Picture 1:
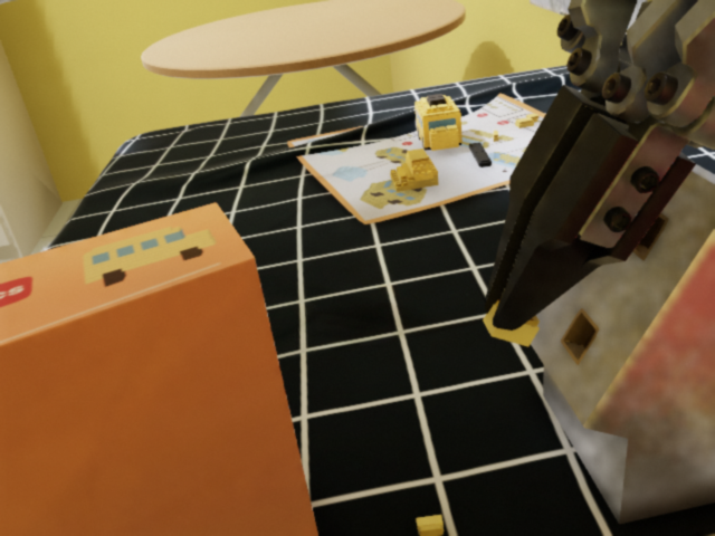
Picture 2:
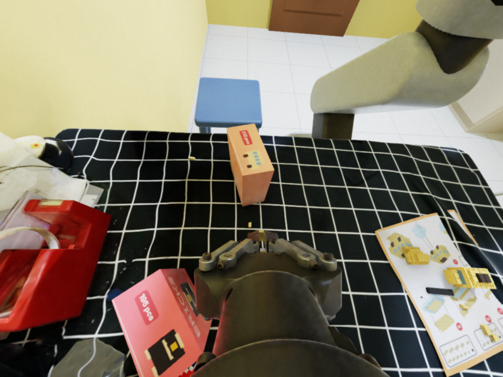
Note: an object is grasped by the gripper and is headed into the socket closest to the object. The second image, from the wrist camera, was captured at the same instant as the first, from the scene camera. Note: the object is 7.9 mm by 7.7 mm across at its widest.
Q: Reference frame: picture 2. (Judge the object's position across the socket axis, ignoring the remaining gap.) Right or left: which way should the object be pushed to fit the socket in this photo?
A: It should be pushed to the right.

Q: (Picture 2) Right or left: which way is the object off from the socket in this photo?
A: It's off to the left.

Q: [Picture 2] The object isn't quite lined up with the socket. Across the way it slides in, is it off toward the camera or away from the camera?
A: away

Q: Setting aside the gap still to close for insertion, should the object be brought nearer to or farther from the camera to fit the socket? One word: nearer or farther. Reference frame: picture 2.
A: nearer
